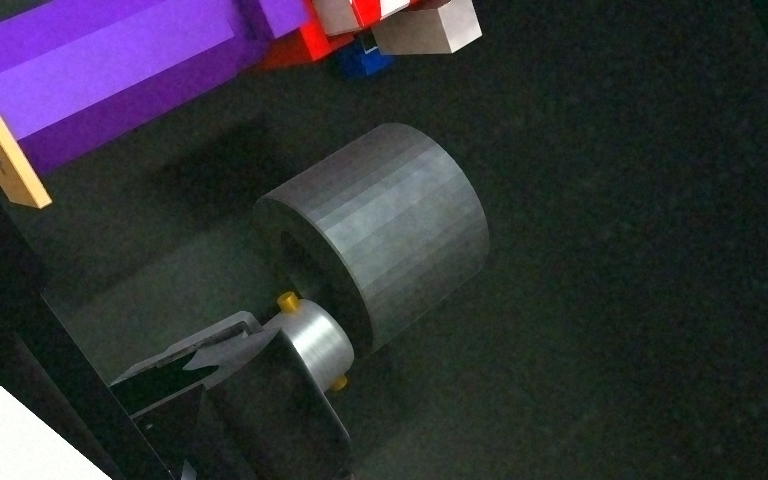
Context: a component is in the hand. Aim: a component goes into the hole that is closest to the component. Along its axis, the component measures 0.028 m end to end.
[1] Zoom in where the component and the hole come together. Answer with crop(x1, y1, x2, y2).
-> crop(200, 170, 490, 460)
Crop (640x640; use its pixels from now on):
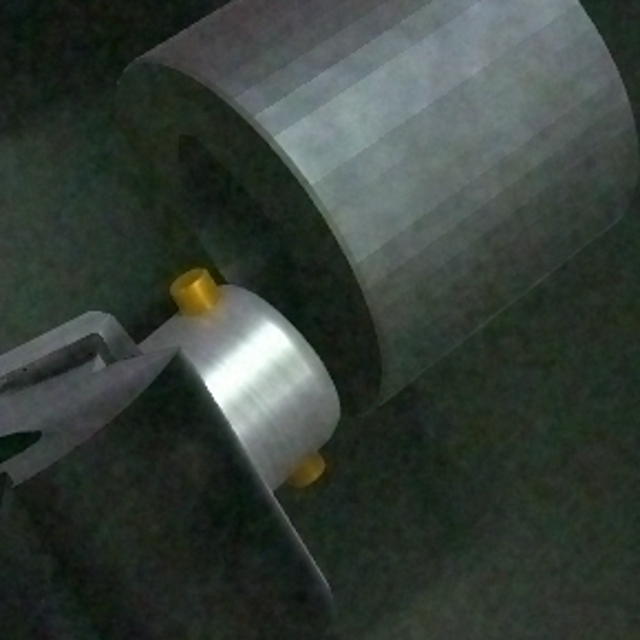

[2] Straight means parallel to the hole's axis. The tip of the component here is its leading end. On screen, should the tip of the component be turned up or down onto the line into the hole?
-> down

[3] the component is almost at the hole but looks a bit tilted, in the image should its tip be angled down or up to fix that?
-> its tip should be angled down.

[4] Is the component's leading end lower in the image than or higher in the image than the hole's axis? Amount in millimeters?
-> Lower, 11.7 mm
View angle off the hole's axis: 69°
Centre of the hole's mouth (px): (241, 244)
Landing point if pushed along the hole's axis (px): (345, 305)
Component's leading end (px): (277, 354)
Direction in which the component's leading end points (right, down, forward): [0.68, -0.57, 0.46]

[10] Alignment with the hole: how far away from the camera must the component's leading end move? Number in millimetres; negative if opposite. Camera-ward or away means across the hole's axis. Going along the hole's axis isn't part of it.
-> +14.2

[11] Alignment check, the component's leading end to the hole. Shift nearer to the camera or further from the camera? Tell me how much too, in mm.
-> Further, 14.2 mm
